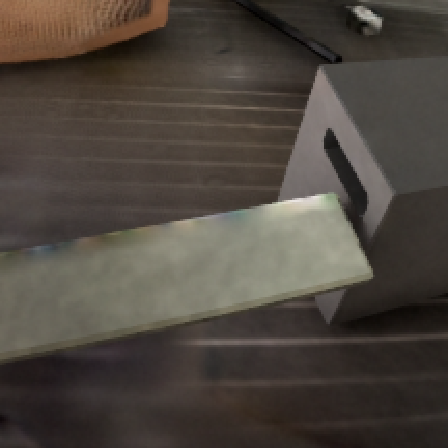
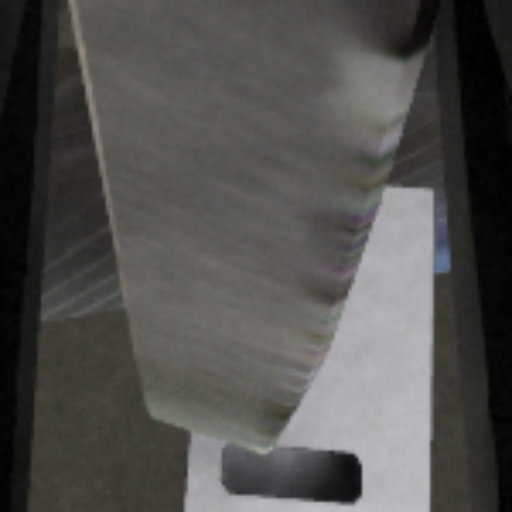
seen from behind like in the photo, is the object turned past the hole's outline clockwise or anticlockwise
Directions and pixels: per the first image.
clockwise
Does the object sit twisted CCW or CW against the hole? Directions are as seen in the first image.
It sits twisted 11° CW.
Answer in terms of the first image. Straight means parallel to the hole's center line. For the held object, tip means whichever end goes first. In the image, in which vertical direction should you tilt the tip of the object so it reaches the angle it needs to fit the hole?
Down
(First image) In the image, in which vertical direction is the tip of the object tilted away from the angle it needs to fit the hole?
Up
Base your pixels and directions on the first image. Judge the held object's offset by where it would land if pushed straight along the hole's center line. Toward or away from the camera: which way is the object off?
Toward the camera
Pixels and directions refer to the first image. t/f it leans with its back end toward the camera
false
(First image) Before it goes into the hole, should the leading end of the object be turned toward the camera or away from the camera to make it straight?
away
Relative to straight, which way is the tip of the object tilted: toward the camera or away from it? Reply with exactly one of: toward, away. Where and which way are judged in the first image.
toward
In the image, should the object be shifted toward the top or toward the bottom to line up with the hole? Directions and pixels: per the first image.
Toward the top
